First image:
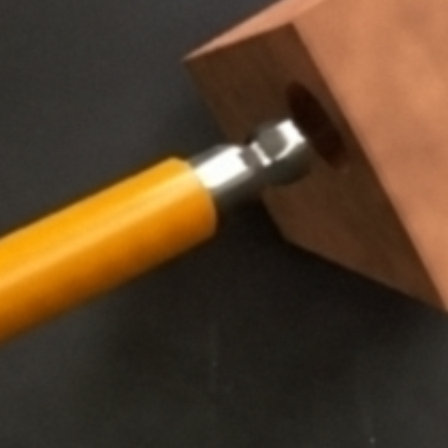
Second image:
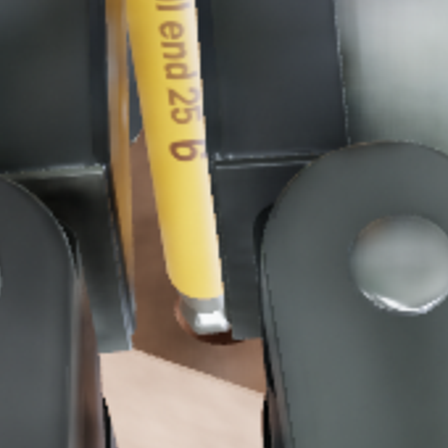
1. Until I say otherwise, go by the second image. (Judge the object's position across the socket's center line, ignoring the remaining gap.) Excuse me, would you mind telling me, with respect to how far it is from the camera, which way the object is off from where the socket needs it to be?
Too near the camera
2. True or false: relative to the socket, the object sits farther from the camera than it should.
False
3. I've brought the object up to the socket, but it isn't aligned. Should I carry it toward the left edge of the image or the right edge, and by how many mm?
The right edge, 2 mm
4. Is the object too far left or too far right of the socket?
left
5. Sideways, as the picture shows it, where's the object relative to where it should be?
Too far left
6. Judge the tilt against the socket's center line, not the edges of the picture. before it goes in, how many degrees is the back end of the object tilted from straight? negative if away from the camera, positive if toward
+15°
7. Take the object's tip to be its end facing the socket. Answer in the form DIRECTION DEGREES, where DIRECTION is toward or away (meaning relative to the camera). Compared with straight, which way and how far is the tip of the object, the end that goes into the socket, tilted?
away 15
